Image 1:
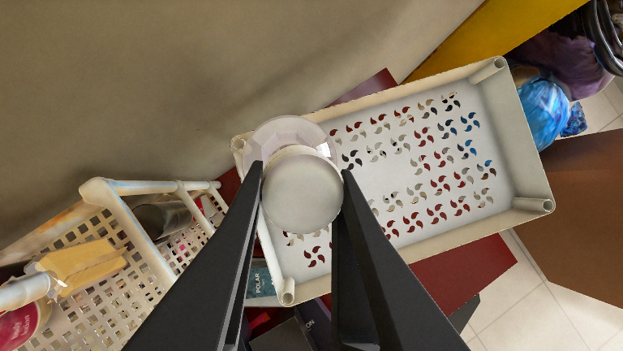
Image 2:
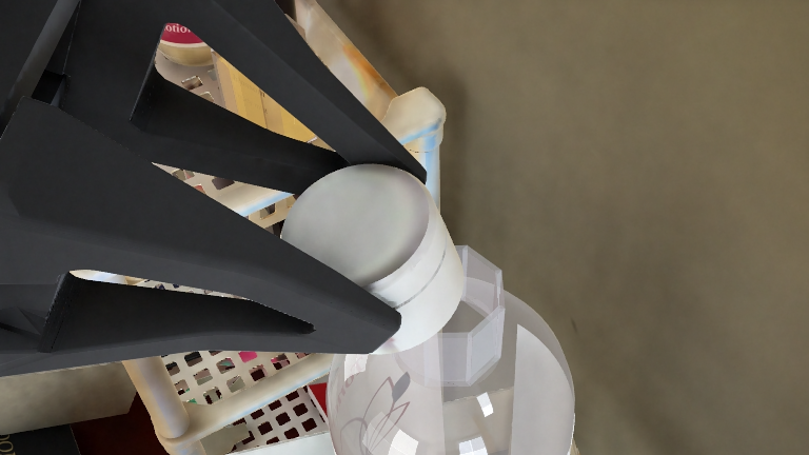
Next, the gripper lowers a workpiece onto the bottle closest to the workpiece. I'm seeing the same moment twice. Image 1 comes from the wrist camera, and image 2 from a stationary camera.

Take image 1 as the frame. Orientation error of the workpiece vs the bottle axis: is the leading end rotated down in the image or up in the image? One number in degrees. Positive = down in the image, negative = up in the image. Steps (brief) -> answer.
Leading end at (297, 180)
20 mm back along its center line: (301, 190)
If it were straight, that would be at (298, 178)
The difference has a component of 11.8 px down in the image
At about 2.68 px/mm, that's 11.8 / 2.68 = 4.4 mm
Its upper end leans asin(4.4 / 20) = 13° that way, so its leading end points up in the image
Final answer: -13

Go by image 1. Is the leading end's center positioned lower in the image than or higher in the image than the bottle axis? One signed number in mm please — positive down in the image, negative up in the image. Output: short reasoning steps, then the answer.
Leading end at (297, 180), bottle at (288, 156)
Gap along the axis ≈ 6.7 mm
Pushed straight on, it lands at (297, 180)
Its miss has a component of 24.5 px down in the image
Scale that way ≈ 2.07 px/mm
Offset = 24.5 / 2.07 = 11.8 mm
Final answer: 11.8

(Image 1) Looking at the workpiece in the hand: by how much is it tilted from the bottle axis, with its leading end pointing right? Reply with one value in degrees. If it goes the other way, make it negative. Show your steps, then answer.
Leading end at (297, 180)
20 mm back along its center line: (301, 190)
If it were straight, that would be at (298, 178)
The difference has a component of 3.3 px right
At about 2.67 px/mm, that's 3.3 / 2.67 = 1.2 mm
Its upper end leans asin(1.2 / 20) = 3° that way, so its leading end points left
Final answer: -3

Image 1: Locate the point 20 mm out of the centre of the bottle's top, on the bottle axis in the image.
(286, 149)

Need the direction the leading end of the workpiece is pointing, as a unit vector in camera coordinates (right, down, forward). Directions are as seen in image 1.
[-0.13, -0.18, 0.98]

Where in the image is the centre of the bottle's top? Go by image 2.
(446, 289)

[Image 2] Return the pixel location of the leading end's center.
(389, 287)

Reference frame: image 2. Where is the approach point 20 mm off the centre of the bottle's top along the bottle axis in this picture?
(447, 232)

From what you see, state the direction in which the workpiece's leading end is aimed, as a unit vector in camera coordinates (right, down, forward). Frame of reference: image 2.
[0.25, 0.58, 0.78]

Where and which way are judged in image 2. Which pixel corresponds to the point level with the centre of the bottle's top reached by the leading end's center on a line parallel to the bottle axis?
(390, 305)

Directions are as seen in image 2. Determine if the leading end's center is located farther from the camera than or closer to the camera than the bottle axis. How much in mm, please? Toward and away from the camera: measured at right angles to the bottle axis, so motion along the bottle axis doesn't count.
closer, 3.9 mm

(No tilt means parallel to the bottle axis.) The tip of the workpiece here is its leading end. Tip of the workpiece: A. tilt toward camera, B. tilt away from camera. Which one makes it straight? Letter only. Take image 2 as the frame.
A

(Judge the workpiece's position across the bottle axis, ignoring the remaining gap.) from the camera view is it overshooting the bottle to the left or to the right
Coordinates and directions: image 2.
to the left

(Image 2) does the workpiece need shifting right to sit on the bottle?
yes
